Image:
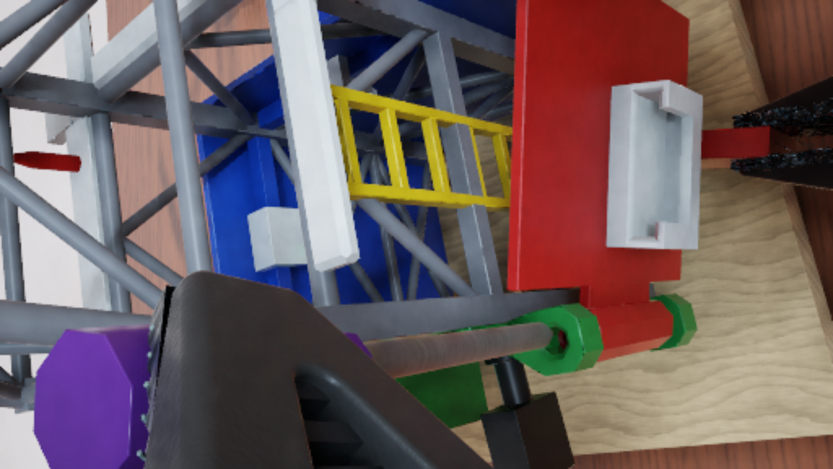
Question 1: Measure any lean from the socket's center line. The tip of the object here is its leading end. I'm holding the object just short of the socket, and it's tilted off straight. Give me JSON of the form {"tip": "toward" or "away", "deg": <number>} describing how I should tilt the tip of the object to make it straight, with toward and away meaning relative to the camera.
{"tip": "toward", "deg": 10}
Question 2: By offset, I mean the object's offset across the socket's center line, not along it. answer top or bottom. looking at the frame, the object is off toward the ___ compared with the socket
top
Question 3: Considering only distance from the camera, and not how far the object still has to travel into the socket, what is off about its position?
It is too close to the camera
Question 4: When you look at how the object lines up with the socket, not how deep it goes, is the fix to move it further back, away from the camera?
Yes
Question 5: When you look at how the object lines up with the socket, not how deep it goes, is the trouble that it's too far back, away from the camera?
No
